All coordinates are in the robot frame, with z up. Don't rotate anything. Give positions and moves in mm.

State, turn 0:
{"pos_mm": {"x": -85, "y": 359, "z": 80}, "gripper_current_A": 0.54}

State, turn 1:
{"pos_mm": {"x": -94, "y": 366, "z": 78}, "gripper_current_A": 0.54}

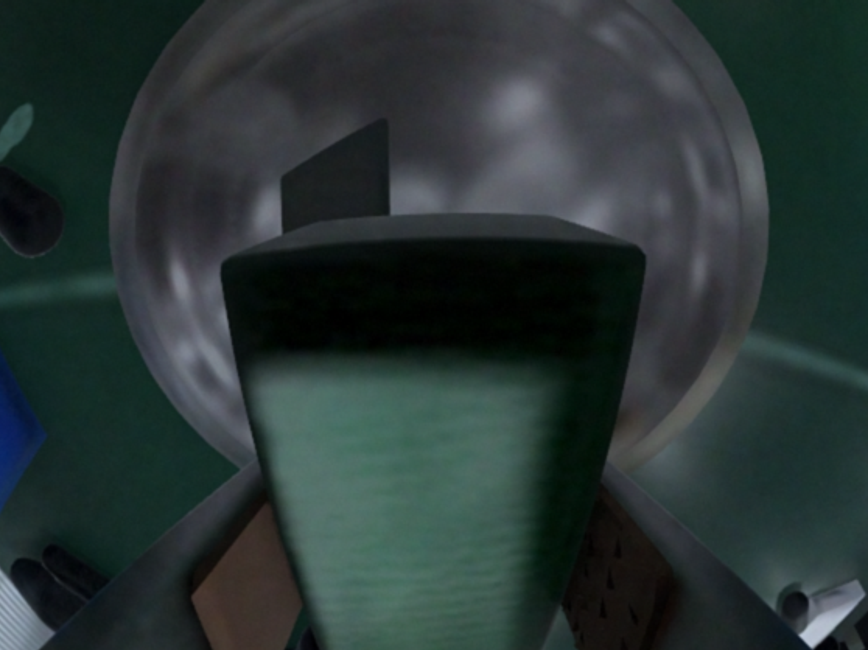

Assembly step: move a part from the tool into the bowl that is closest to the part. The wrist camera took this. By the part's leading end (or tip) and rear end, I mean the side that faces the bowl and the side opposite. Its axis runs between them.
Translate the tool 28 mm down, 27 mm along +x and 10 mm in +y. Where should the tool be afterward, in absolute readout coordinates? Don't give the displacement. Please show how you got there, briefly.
Now at {"x": -94, "y": 366, "z": 78}
Move by {"x": 27, "y": 10, "z": -28}
x: -94 + 27 = -67
y: 366 + 10 = 376
z: 78 - 28 = 50
Final answer: {"x": -67, "y": 376, "z": 50}

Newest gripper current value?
0.54 A
